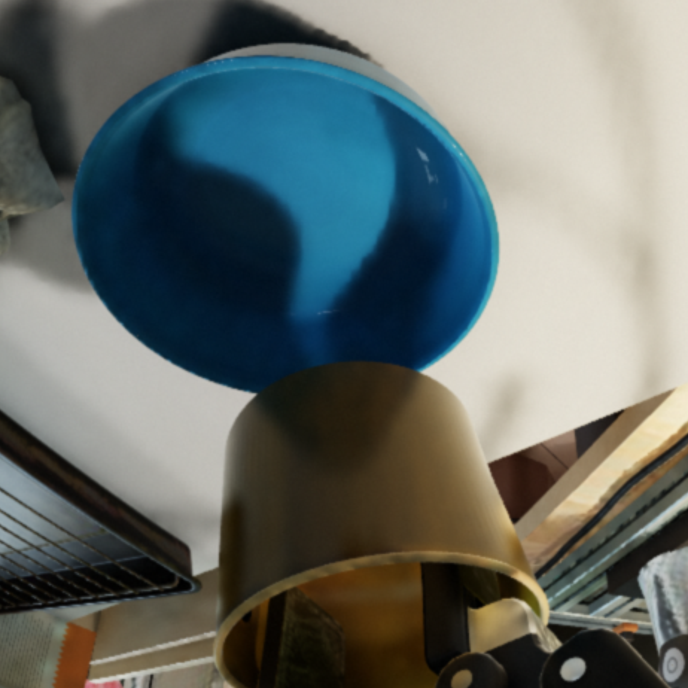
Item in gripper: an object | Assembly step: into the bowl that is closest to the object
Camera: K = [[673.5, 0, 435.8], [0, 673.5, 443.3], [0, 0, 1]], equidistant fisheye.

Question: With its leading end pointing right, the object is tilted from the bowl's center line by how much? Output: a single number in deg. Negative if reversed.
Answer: -10
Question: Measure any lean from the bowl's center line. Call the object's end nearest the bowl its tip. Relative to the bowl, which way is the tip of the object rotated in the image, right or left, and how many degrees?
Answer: Left, 10 degrees
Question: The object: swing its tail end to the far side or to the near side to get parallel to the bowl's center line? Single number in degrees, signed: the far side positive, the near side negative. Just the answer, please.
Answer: 11
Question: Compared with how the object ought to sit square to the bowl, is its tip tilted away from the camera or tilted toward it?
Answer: Away from the camera
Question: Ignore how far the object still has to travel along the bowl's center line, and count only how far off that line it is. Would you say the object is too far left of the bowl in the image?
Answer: No
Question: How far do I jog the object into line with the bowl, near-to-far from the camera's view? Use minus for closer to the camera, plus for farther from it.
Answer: -24 mm
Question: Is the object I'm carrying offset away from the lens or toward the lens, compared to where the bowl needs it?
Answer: It's offset away from the lens.
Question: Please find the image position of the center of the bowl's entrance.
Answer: [276, 262]
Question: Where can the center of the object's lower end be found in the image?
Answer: [351, 457]
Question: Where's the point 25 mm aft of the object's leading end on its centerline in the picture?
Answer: [363, 535]
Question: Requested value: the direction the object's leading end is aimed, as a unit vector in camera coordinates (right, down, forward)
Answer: [-0.20, -0.72, 0.67]
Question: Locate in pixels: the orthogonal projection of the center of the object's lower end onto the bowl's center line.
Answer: [245, 380]
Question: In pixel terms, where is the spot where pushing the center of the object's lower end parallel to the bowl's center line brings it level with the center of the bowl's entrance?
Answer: [363, 340]
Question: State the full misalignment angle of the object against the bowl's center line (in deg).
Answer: 15
